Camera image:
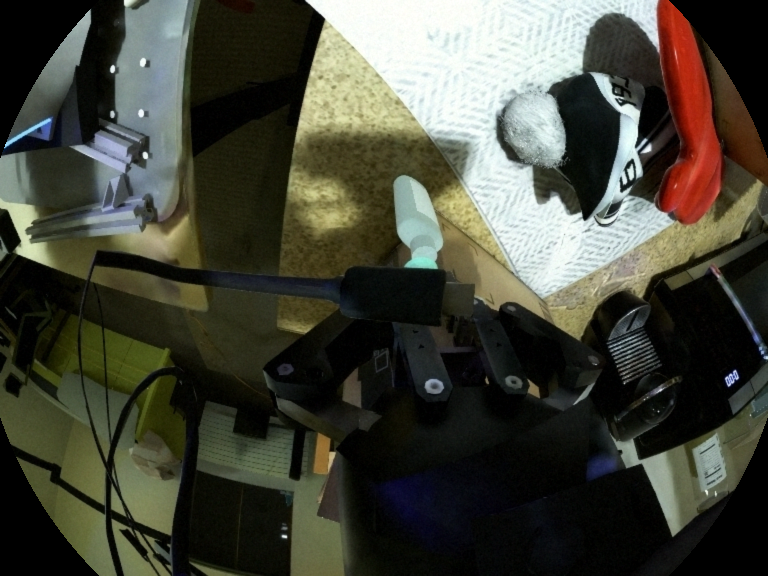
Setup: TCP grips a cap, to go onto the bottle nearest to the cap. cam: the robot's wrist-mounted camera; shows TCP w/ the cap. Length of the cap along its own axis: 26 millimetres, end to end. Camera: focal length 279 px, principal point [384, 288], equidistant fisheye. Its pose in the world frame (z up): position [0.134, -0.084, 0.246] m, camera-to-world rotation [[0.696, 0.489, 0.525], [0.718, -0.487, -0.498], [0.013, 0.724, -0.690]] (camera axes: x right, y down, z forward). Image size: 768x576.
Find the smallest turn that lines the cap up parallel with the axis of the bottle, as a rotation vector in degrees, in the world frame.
[0, -1, 0]
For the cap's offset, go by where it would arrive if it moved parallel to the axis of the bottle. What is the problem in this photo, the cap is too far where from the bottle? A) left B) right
A
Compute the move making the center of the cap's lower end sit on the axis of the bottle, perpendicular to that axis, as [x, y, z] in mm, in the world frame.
[2.3, 3.6, 0.0]
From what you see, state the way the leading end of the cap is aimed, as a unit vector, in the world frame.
[-0.01, 0.01, -1.00]
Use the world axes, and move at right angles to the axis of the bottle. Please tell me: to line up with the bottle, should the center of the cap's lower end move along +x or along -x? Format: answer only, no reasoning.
+x
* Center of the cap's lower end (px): [420, 270]
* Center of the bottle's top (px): [424, 256]
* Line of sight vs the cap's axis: 44°
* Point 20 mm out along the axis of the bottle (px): [428, 277]
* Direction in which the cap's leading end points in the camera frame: [-0.02, -0.73, 0.68]
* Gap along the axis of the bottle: 12.7 mm
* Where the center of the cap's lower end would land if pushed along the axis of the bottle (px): [418, 257]
